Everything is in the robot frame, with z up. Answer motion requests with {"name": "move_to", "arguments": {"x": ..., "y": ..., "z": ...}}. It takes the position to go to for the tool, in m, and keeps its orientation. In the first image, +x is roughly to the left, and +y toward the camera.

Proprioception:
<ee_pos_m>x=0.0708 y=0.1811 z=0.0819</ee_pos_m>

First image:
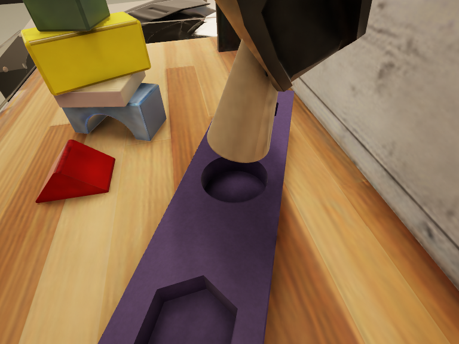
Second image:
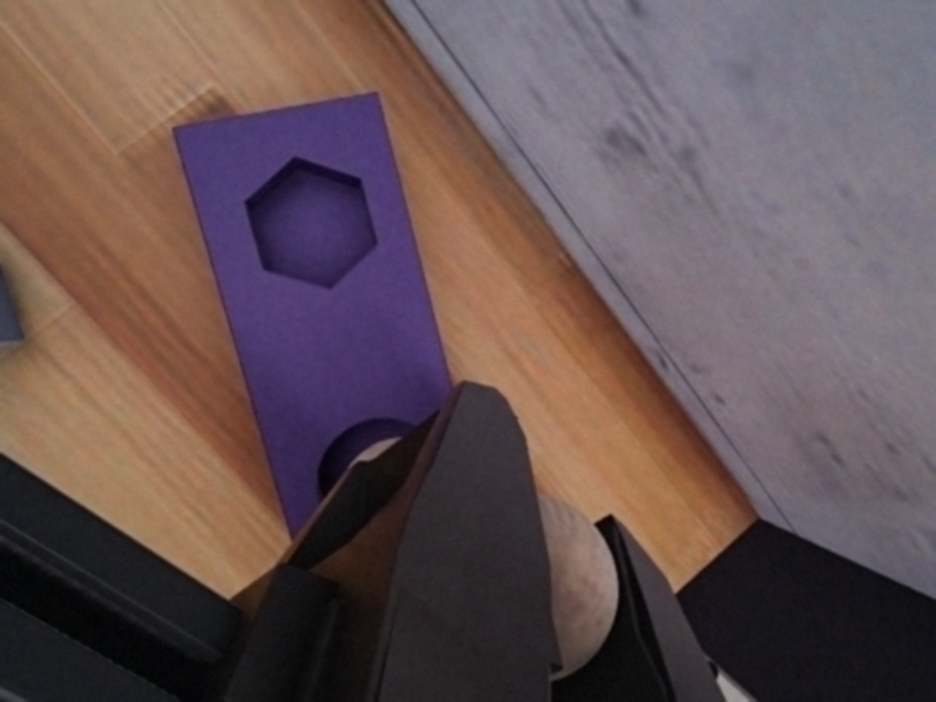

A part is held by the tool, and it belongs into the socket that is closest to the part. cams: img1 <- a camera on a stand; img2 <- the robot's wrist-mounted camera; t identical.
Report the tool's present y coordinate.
0.1811 m
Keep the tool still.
{"name": "move_to", "arguments": {"x": 0.0708, "y": 0.1811, "z": 0.0819}}
